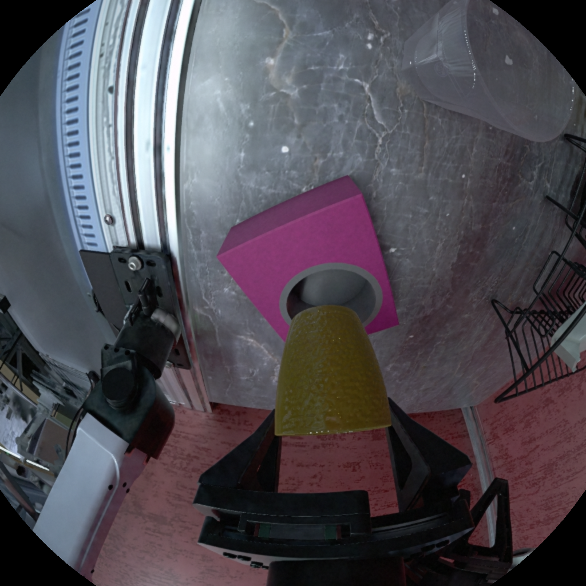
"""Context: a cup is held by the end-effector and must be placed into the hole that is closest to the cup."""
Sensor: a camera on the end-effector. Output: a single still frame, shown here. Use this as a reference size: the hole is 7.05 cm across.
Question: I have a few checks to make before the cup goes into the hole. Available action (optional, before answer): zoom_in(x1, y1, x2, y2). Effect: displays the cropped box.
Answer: zoom_in(230, 220, 480, 470)
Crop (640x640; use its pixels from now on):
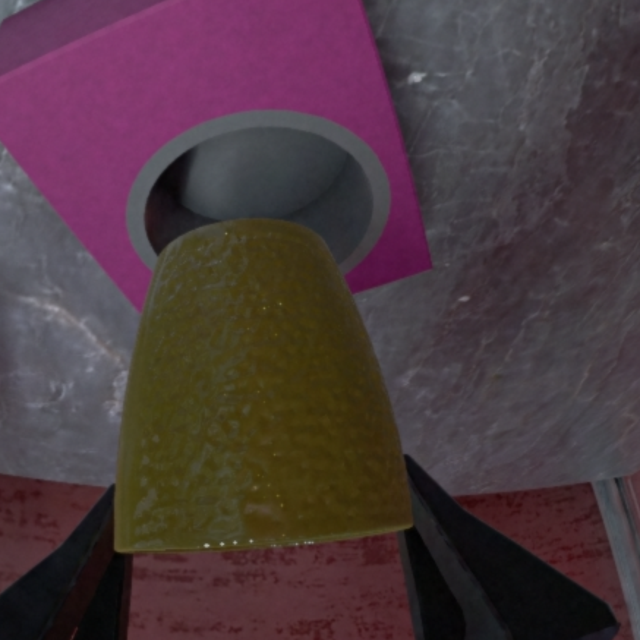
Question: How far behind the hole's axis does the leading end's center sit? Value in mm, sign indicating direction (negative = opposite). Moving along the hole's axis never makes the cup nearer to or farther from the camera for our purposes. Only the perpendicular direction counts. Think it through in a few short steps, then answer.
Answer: Leading end at (242, 261), hole at (260, 221)
Gap along the axis ≈ 14.9 mm
Pushed straight in, it lands at (238, 225)
Its miss has a component of 1.3 px away from the viewer
Scale that way ≈ 2.33 px/mm
Offset = 1.3 / 2.33 = 0.6 mm
Answer: 0.6
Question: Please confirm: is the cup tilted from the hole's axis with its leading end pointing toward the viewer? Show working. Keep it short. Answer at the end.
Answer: If it were straight, the cup would be seen about 48° from end-on
It's seen about 63° from end-on
Its tail end leans 63 - 48 = 15° away from the viewer, so its leading end points toward the viewer
Answer: Yes
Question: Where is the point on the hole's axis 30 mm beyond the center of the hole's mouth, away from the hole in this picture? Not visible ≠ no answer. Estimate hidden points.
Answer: (270, 298)
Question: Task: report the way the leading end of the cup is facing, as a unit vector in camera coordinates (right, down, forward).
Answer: [-0.02, -0.82, 0.57]
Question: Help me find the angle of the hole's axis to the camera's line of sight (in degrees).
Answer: 45°
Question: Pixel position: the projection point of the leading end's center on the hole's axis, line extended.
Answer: (264, 257)
